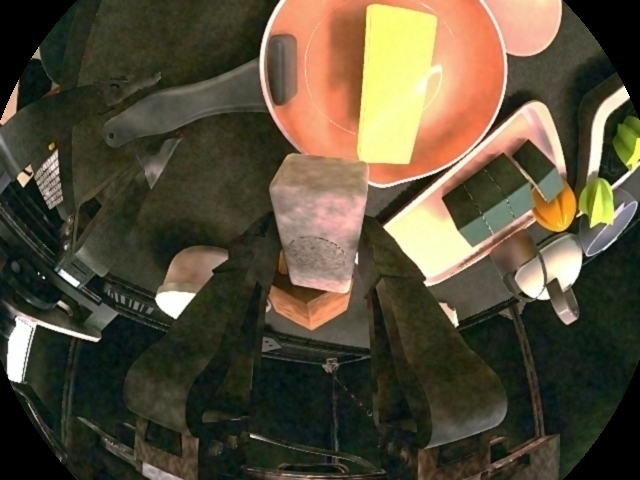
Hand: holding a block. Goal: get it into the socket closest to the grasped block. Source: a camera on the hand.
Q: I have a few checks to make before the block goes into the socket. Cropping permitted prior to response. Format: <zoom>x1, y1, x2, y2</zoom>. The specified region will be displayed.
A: <zoom>220, 130, 440, 350</zoom>
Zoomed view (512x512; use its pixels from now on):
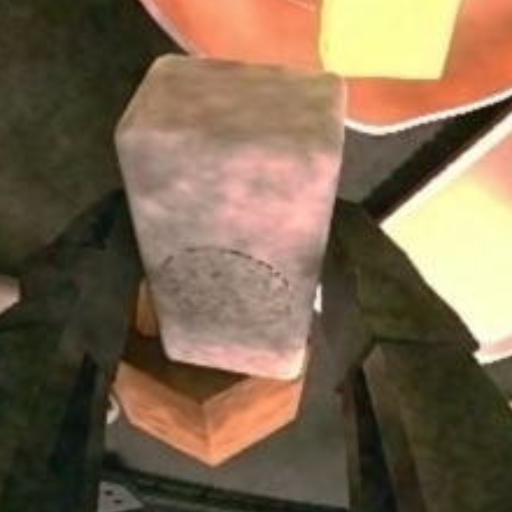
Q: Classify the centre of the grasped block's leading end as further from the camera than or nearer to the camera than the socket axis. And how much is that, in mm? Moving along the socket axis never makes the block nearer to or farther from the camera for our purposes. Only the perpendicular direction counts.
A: 11.9 mm nearer
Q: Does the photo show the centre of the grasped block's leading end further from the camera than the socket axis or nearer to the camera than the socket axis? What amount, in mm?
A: 11.9 mm nearer
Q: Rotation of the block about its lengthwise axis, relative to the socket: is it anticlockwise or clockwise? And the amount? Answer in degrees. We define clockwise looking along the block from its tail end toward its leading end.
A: 13° clockwise
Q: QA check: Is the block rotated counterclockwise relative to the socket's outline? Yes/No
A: No
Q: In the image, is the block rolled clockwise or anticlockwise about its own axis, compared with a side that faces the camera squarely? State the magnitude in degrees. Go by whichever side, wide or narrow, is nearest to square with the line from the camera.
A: 12° clockwise
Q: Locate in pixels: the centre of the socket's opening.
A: (202,294)
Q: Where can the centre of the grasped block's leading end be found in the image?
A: (238,332)
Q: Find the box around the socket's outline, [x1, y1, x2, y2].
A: [135, 255, 270, 336]
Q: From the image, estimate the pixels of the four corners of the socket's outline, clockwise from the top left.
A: (142,258), (264,255), (270,332), (135,336)
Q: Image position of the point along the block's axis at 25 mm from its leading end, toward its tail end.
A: (238,266)
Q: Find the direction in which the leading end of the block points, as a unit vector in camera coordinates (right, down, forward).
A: [0.01, 0.61, 0.79]
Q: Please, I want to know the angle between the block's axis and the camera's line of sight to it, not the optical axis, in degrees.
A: 30
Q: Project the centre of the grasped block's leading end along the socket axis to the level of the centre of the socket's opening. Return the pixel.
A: (239,335)
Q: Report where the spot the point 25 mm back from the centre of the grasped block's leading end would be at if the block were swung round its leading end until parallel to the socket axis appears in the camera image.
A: (238,265)
